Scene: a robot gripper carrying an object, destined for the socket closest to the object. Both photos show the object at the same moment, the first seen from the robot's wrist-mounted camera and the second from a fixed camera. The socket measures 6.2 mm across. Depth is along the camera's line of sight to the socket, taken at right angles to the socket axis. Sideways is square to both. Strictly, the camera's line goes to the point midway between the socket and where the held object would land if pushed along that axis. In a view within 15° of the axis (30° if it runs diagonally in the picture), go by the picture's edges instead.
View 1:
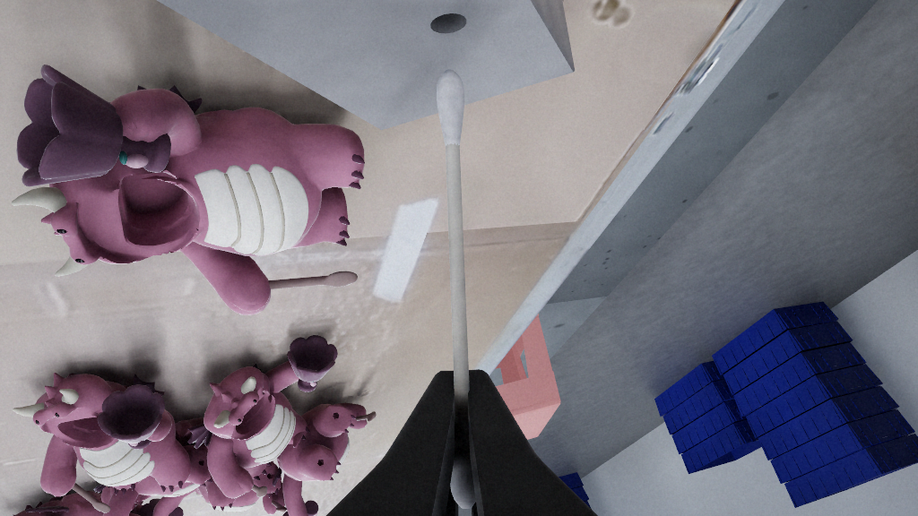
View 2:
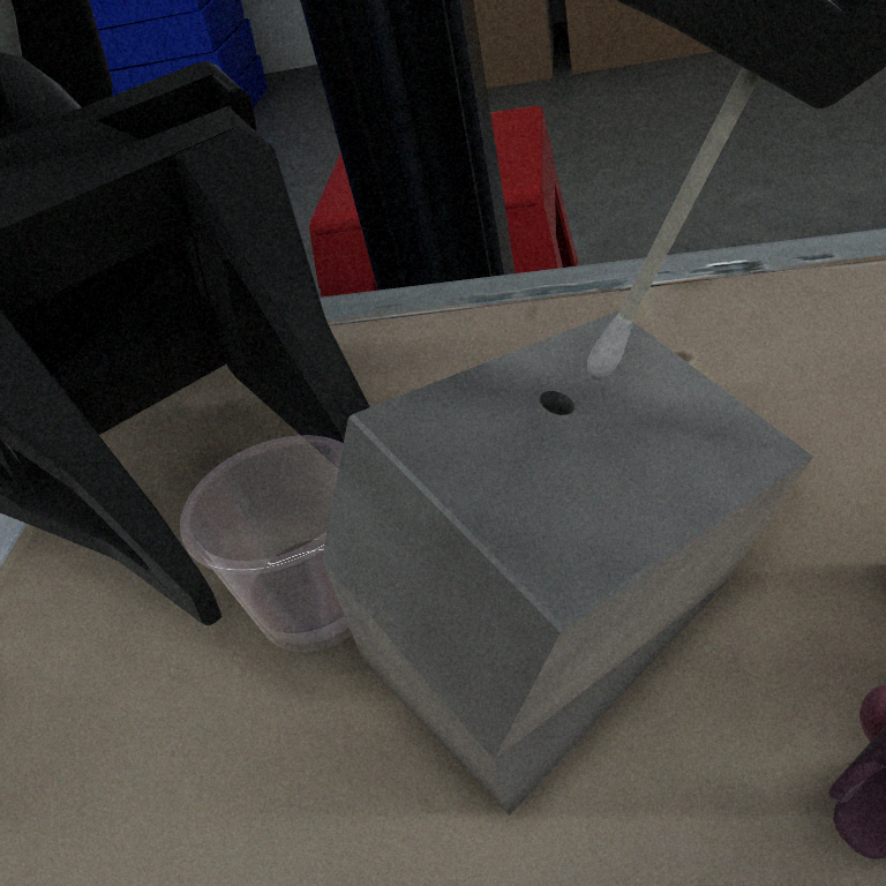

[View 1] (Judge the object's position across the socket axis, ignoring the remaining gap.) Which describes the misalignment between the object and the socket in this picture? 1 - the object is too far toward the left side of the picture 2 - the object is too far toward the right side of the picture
1

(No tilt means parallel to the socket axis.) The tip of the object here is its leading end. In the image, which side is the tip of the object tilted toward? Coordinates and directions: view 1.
Right

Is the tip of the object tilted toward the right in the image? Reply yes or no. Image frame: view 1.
yes

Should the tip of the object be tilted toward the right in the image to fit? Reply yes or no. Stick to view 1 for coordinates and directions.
no

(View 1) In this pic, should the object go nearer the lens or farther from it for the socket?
Nearer

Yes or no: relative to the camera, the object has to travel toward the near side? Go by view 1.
Yes
